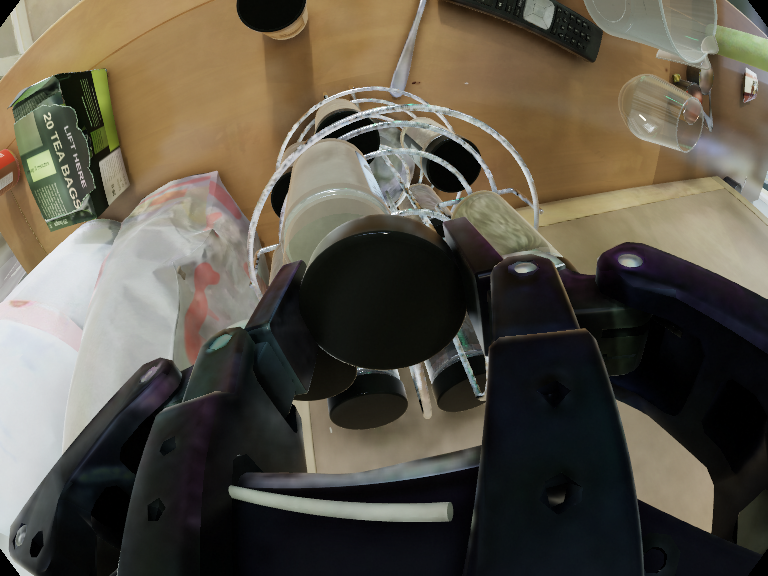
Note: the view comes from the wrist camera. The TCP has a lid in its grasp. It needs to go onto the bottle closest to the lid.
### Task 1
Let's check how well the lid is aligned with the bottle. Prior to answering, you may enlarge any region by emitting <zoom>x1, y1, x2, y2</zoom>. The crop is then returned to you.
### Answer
<zoom>190, 100, 450, 360</zoom>
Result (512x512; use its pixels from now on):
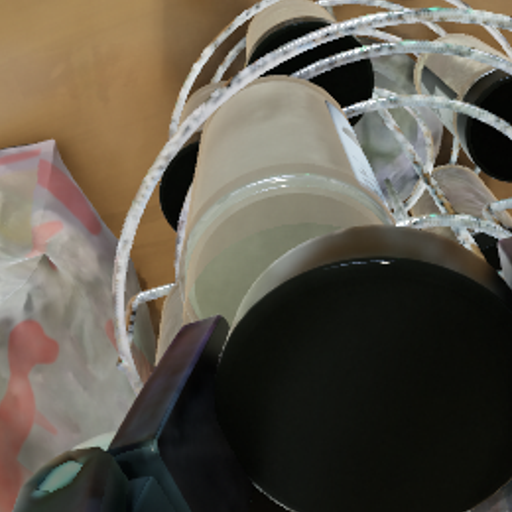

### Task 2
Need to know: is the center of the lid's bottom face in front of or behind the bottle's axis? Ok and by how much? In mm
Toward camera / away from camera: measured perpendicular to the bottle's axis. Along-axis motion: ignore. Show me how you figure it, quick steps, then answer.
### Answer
Leading end at [380, 369], bottle at [295, 284]
Gap along the axis ≈ 28.1 mm
Pushed straight on, it lands at [351, 271]
Its miss has a component of 0.9 px toward the viewer
Scale that way ≈ 4.6 px/mm
Offset = 0.9 / 4.6 = 0.2 mm
=> In front, 0.2 mm

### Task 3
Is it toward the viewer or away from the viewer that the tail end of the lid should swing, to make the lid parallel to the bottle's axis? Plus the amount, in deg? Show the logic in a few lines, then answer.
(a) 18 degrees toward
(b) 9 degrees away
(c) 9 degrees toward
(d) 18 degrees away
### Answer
Leading end at [380, 369]
10 mm back along its center line: [380, 408]
If it were straight, that would be at [394, 415]
The difference has a component of 8.5 px toward the viewer
At about 5.16 px/mm, that's 8.5 / 5.16 = 1.6 mm
Its tail end leans asin(1.6 / 10) = 9° that way, so its leading end points away from the viewer
=> b

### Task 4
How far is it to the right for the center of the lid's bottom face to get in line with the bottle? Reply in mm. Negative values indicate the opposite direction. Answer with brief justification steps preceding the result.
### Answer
Leading end at [380, 369], bottle at [295, 284]
Gap along the axis ≈ 28.1 mm
Pushed straight on, it lands at [351, 271]
Its miss has a component of 57.8 px to the right
Scale that way ≈ 5.46 px/mm
Offset = 57.8 / 5.46 = 10.6 mm
=> -10.6
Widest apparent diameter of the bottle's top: 228 px
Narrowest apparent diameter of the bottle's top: 193 px
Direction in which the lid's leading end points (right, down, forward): [-0.01, -0.54, 0.84]
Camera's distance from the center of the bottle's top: 11.6 cm
